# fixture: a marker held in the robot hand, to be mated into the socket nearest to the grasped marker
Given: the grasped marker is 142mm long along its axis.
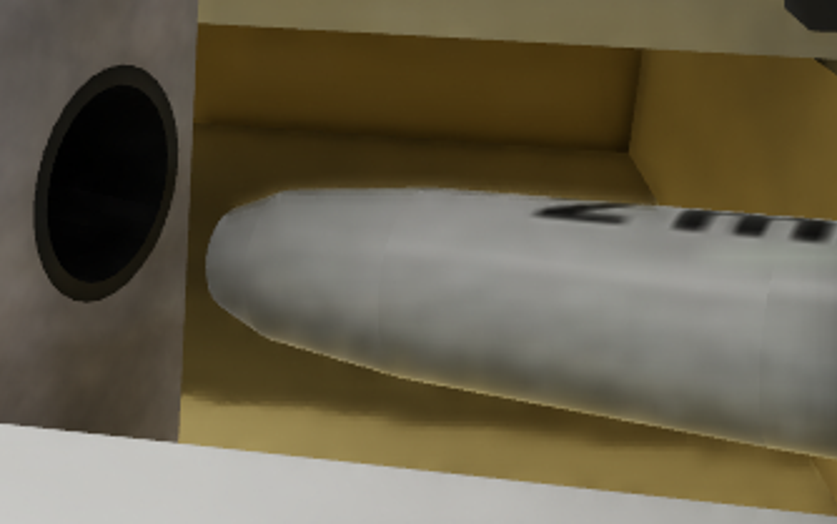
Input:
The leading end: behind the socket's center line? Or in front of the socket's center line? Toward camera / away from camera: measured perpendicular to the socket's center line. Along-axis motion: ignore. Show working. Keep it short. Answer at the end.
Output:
Leading end at (230, 257), socket at (110, 184)
Gap along the axis ≈ 11.1 mm
Pushed straight in, it lands at (139, 235)
Its miss has a component of 39.7 px away from the viewer
Scale that way ≈ 5.1 px/mm
Offset = 39.7 / 5.1 = 7.8 mm
Final answer: Behind
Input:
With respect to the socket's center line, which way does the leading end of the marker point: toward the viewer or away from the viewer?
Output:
Away
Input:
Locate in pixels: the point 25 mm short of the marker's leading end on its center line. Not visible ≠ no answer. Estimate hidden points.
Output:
(466, 288)
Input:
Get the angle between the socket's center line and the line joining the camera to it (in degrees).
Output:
57
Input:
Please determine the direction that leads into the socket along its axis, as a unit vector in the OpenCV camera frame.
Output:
[-0.82, -0.19, 0.54]
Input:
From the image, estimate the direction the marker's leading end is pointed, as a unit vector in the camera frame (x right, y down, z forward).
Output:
[-0.82, -0.09, 0.57]
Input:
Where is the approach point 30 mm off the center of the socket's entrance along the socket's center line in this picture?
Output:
(383, 245)
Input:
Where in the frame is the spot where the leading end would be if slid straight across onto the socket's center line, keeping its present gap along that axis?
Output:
(204, 205)
